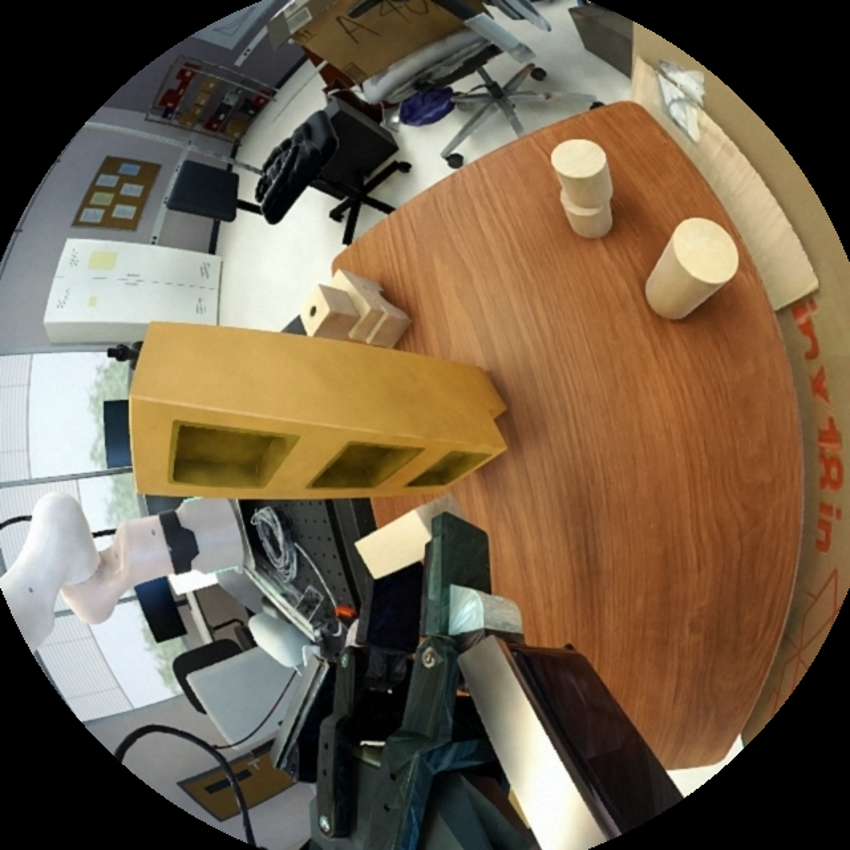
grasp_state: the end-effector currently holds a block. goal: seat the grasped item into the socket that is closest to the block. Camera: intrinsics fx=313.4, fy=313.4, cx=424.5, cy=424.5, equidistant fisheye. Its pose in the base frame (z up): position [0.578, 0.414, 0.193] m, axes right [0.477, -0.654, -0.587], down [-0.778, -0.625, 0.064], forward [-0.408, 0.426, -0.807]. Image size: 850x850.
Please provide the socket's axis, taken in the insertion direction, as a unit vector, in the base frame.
[0.30, 0.93, -0.21]
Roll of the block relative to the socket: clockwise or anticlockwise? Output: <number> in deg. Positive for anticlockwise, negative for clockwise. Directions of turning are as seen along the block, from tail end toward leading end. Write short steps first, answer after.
Across its leading end, its midline runs from (375, 533) to (435, 498)
Matched to the socket, that would run from (379, 531) to (431, 500)
So it's rolled about 10° clockwise
So: -10
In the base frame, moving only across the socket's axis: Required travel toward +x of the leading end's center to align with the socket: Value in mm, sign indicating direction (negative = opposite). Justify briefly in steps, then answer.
Move to the right ≈ -8.4 mm, along [0.59, -0.35, -0.72]
Move further from the camera ≈ 3.2 mm, along [-0.75, 0.09, -0.66]
x: -8.4 × 0.59 + 3.2 × -0.75 = -7.4 mm
So: -7.4
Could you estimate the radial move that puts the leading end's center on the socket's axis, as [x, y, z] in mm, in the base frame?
[-7.4, 3.2, 3.9]
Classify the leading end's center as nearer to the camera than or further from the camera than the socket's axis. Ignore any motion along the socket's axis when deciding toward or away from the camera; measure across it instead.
Nearer
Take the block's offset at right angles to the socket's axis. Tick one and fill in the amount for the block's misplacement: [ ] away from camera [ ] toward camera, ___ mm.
Toward camera, 3.2 mm
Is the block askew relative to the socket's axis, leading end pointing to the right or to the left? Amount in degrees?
10° left
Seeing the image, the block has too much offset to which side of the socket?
The right
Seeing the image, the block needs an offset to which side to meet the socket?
The left
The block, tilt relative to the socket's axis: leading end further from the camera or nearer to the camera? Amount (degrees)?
9° nearer
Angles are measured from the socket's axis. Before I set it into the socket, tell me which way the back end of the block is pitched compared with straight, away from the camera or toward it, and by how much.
Away from the camera by 9°
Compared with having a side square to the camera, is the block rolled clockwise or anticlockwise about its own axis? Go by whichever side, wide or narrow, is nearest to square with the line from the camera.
Anticlockwise
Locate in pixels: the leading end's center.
(403, 517)
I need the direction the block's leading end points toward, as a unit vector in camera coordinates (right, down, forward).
[-0.49, -0.83, 0.26]
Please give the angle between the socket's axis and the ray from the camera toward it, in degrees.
68
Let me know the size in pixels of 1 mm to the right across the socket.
2.5
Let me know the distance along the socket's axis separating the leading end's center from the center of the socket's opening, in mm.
23.6
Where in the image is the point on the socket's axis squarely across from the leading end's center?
(382, 526)
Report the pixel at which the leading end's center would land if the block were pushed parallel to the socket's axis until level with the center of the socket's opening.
(383, 460)
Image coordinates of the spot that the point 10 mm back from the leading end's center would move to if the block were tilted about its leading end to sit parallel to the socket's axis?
(412, 543)
